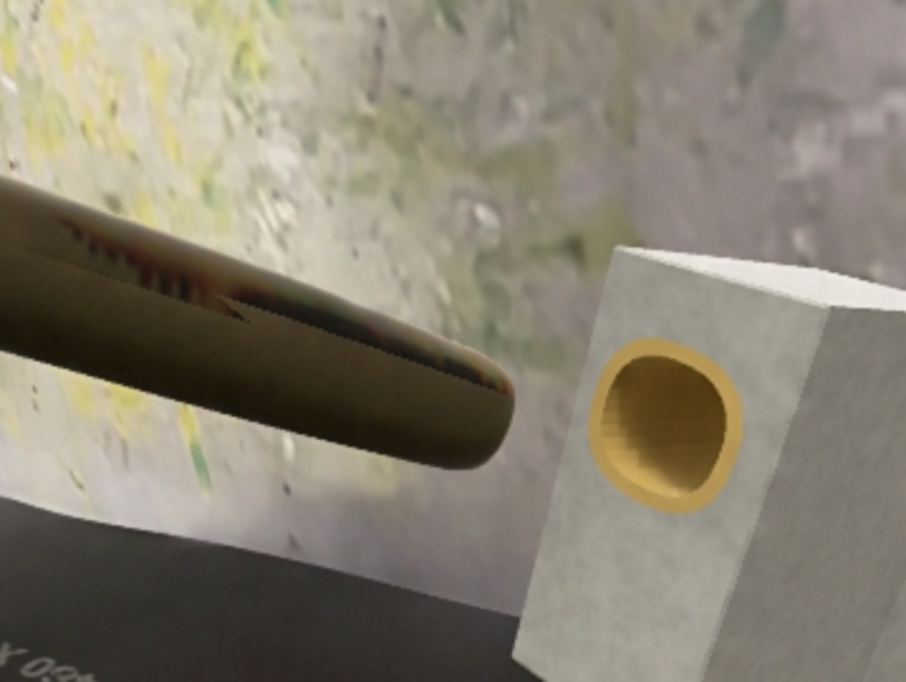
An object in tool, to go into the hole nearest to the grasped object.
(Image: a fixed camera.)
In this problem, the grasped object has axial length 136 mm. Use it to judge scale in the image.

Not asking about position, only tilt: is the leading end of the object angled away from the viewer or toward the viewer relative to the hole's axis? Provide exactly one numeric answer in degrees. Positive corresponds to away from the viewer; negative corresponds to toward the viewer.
4
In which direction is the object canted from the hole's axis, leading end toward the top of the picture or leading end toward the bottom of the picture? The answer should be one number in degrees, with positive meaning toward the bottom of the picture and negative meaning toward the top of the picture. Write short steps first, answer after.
Leading end at [480, 416]
30 mm back along its center line: [203, 327]
If it were straight, that would be at [188, 428]
The difference has a component of 99.7 px toward the top of the picture
At about 13.62 px/mm, that's 99.7 / 13.62 = 7.3 mm
Its tail end leans asin(7.3 / 30) = 14° that way, so its leading end points toward the bottom of the picture
Answer: 14
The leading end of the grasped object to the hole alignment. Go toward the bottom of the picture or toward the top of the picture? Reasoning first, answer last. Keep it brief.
Leading end at [480, 416], hole at [660, 425]
Gap along the axis ≈ 26.7 mm
Pushed straight in, it lands at [657, 408]
Its miss has a component of 17.2 px toward the top of the picture
Scale that way ≈ 9.12 px/mm
Offset = 17.2 / 9.12 = 1.9 mm
Answer: down
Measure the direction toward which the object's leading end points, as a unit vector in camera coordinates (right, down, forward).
[0.73, 0.11, 0.68]
